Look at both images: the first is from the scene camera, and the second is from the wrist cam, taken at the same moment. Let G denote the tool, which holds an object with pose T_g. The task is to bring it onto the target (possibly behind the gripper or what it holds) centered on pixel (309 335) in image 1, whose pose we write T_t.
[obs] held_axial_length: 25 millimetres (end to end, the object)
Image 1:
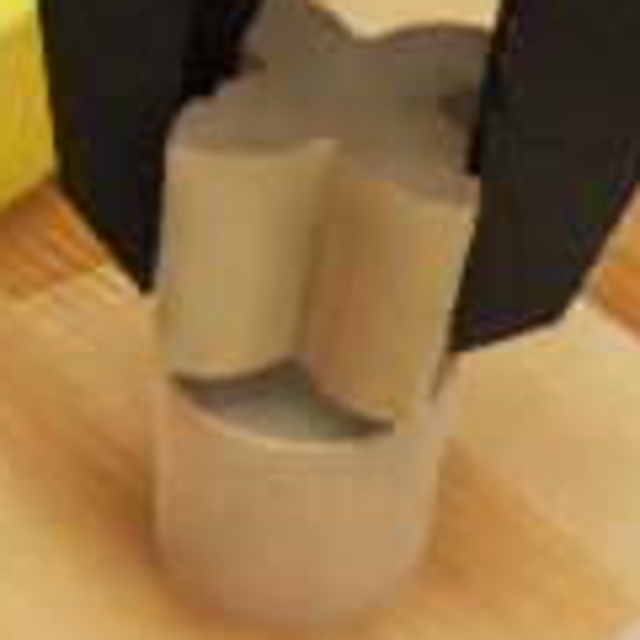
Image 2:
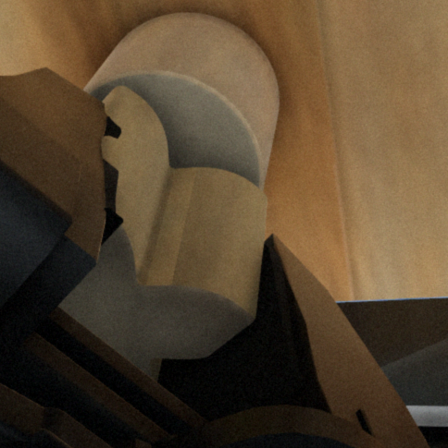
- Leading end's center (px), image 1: (310, 304)
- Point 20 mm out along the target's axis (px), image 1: (321, 169)
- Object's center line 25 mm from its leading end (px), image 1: (348, 88)
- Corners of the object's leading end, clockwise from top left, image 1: (217, 192), (456, 244), (417, 431), (143, 366)
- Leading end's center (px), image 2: (137, 201)
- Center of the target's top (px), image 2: (154, 172)
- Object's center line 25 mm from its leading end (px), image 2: (99, 320)
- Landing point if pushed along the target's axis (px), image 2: (146, 182)
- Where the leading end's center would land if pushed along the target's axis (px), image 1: (306, 348)

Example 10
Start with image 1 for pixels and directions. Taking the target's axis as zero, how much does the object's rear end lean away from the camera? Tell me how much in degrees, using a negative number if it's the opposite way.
-3

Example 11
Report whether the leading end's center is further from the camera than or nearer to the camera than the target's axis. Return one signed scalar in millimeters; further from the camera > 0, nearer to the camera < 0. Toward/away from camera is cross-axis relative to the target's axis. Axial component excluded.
-1.9

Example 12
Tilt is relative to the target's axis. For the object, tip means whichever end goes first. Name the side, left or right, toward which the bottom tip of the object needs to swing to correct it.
right

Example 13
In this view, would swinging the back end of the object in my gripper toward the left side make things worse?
No

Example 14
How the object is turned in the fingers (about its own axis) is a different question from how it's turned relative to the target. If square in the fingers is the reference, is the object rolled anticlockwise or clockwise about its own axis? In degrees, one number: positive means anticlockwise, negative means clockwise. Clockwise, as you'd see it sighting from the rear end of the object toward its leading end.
+2
